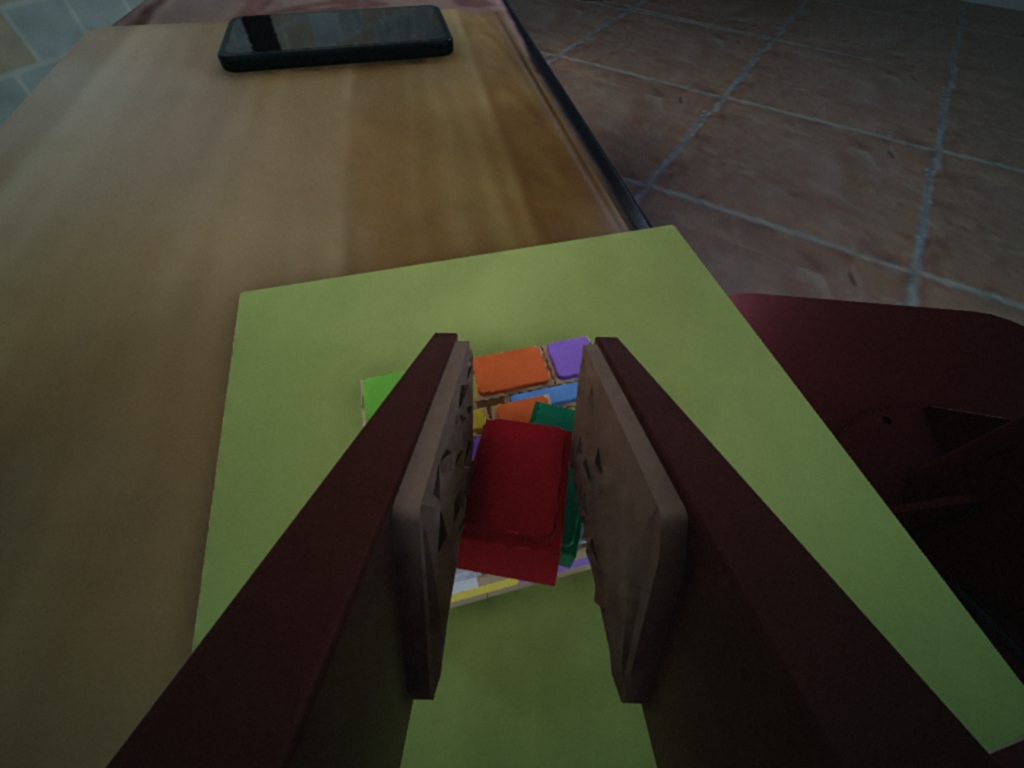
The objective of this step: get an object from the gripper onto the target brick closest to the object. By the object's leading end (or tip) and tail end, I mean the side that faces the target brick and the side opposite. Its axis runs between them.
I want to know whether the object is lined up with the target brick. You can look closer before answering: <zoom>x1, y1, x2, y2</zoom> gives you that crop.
<zoom>170, 248, 690, 768</zoom>
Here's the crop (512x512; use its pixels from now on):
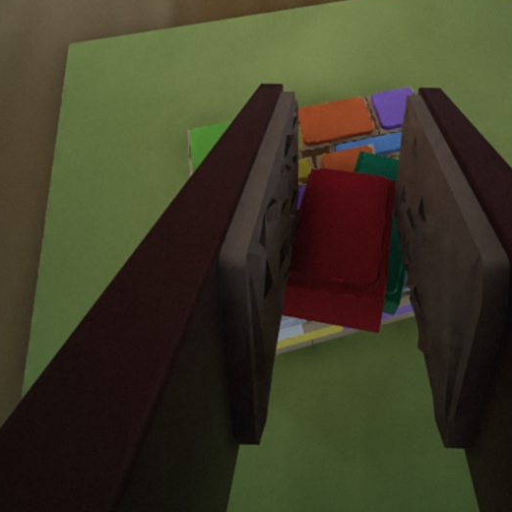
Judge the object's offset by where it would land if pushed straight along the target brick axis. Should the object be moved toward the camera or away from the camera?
away from the camera
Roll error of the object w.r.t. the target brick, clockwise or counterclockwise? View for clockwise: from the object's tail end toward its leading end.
Counterclockwise
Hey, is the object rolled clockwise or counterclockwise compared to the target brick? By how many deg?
6 degrees counterclockwise
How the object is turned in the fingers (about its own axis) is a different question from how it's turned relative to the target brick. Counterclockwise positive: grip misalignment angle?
-9°
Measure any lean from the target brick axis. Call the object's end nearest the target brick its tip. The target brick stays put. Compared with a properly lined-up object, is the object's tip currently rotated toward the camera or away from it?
The tip is rotated 14° toward the camera.
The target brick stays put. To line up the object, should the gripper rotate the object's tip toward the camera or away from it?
Rotate the tip 14° away from the camera.
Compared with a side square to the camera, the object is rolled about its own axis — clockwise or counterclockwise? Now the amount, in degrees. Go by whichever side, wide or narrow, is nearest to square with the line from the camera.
8 degrees clockwise
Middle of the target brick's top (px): (378, 215)
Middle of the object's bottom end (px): (341, 259)
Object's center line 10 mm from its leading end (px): (342, 224)
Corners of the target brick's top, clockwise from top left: (363, 150), (422, 164), (397, 295), (327, 274)
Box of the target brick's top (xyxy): [327, 150, 422, 295]
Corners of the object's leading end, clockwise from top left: (312, 201), (391, 213), (378, 333), (280, 315)
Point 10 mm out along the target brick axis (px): (383, 193)
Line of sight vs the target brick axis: 25 degrees
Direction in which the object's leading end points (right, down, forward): [-0.01, 0.76, 0.65]
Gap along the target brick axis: 8.5 mm
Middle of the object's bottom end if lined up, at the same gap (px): (382, 197)
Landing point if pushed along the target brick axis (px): (340, 273)
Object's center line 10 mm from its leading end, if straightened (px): (342, 238)
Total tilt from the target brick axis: 15 degrees
